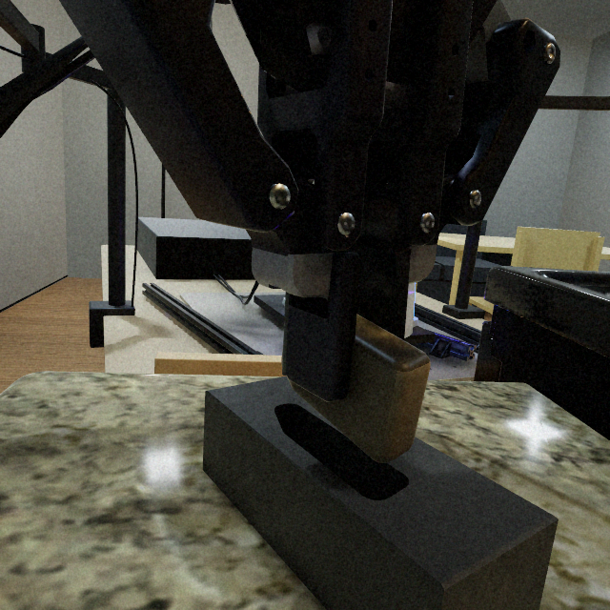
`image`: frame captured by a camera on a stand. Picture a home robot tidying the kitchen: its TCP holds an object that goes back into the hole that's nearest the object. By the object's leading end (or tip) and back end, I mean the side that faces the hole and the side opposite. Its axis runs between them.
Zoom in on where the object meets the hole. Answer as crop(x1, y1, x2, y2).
crop(220, 330, 490, 600)
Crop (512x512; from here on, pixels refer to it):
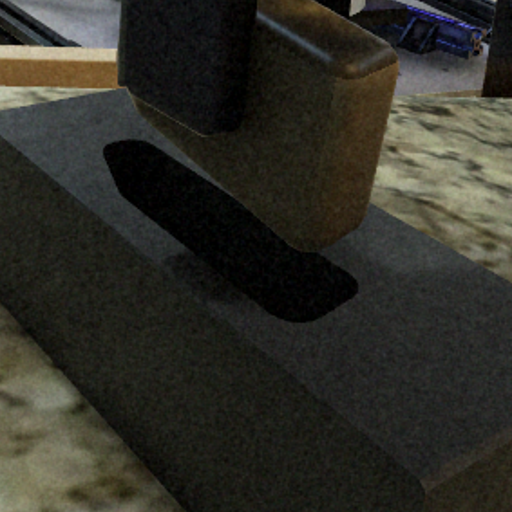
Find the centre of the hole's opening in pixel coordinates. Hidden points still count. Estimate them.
(201, 215)
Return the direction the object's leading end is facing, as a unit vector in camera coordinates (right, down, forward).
[-0.13, 0.94, 0.33]
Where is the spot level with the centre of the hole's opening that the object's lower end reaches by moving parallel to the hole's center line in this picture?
(205, 213)
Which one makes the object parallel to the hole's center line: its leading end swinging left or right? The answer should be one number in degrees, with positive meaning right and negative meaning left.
4
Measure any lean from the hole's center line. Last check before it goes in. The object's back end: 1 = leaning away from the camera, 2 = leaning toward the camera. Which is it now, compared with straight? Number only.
2
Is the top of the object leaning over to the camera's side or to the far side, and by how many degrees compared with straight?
To the camera's side, 6 degrees.
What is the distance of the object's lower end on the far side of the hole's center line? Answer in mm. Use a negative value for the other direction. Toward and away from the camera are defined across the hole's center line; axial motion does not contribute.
0.6
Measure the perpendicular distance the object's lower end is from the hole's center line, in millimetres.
0.8
